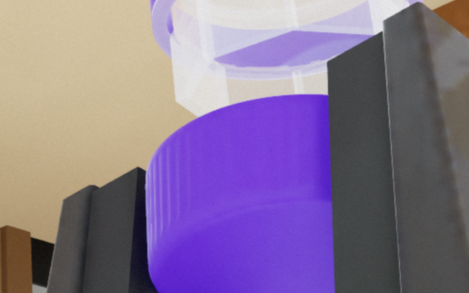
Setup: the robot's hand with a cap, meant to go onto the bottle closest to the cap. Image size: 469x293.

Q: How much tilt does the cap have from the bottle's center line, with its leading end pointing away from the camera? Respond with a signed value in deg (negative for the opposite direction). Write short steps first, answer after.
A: Leading end at (295, 176)
10 mm back along its center line: (299, 258)
If it were straight, that would be at (307, 263)
The difference has a component of 4.7 px toward the camera
At about 3.19 px/mm, that's 4.7 / 3.19 = 1.5 mm
Its rear end leans asin(1.5 / 10) = 9° that way, so its leading end points away from the camera
Final answer: 9
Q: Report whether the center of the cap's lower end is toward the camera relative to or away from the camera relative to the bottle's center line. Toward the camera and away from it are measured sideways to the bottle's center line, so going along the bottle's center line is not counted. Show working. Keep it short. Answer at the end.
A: Leading end at (295, 176), bottle at (299, 83)
Gap along the axis ≈ 8.8 mm
Pushed straight on, it lands at (285, 105)
Its miss has a component of 19.5 px away from the camera
Scale that way ≈ 3.95 px/mm
Offset = 19.5 / 3.95 = 4.9 mm
Final answer: away
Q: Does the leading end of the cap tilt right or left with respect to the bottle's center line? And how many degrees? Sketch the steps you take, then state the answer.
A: Leading end at (295, 176)
10 mm back along its center line: (299, 258)
If it were straight, that would be at (307, 263)
The difference has a component of 7.0 px left
At about 9.41 px/mm, that's 7.0 / 9.41 = 0.7 mm
Its rear end leans asin(0.7 / 10) = 4° that way, so its leading end points right
Final answer: 4° right
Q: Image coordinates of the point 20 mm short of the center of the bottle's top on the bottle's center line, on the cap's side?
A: (324, 255)
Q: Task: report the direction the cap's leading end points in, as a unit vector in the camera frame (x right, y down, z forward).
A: [-0.07, -0.77, 0.63]
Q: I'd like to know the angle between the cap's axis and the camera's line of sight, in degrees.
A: 59
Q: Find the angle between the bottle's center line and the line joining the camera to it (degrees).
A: 63
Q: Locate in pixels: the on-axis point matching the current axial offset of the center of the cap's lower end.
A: (310, 156)
